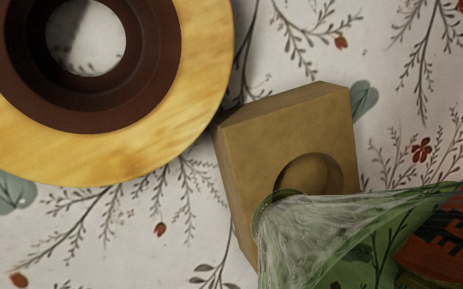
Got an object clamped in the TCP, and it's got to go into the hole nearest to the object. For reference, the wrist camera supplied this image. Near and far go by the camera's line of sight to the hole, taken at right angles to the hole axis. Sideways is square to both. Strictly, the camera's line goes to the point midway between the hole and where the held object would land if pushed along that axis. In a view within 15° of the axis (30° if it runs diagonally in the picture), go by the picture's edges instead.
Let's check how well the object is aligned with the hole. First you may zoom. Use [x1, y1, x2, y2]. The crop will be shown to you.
[160, 79, 370, 289]
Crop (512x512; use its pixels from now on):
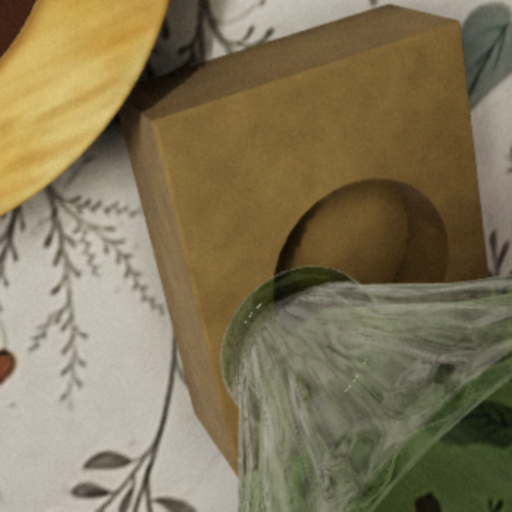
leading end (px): [298, 344]
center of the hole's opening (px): [363, 273]
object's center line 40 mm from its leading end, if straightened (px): [428, 475]
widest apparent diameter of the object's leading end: 171 px
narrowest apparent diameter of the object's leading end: 138 px
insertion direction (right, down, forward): [-0.33, -0.27, 0.90]
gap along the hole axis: 5 mm
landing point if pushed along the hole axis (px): [285, 331]
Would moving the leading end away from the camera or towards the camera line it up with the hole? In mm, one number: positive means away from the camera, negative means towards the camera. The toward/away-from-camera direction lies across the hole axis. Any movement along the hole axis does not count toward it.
5
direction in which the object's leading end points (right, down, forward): [-0.33, -0.27, 0.91]
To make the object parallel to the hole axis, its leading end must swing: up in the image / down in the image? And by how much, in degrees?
0°
